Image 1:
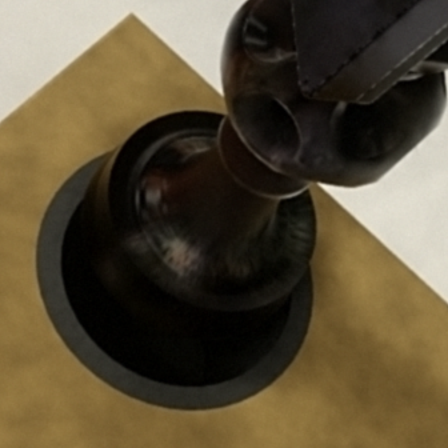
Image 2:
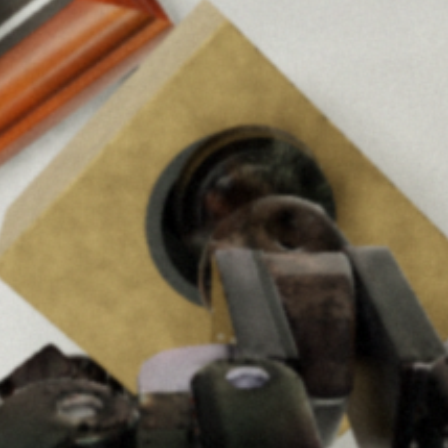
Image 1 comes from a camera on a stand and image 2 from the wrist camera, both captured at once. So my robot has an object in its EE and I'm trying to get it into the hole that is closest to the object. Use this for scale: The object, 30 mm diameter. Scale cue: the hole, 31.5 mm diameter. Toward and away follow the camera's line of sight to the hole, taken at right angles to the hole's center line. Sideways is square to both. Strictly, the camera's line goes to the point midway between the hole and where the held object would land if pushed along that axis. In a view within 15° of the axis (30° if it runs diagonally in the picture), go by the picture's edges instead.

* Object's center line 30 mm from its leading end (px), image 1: [283, 135]
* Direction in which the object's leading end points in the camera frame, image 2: [-0.02, -0.35, 0.94]
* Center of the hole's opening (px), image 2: [240, 223]
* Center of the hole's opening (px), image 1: [181, 272]
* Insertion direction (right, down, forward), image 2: [-0.01, -0.35, 0.94]
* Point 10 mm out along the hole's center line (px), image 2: [246, 237]
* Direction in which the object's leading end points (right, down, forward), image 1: [-0.52, 0.43, 0.73]
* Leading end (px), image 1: [190, 235]
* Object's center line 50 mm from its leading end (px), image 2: [290, 277]
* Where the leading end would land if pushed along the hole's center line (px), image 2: [249, 198]
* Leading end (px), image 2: [249, 199]
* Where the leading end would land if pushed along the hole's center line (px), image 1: [189, 237]
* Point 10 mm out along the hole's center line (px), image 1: [209, 241]
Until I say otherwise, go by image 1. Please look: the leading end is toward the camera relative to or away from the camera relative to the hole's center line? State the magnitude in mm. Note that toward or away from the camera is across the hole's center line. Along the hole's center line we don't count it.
Away, 4.8 mm
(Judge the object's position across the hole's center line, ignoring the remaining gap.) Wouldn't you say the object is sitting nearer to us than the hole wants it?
No
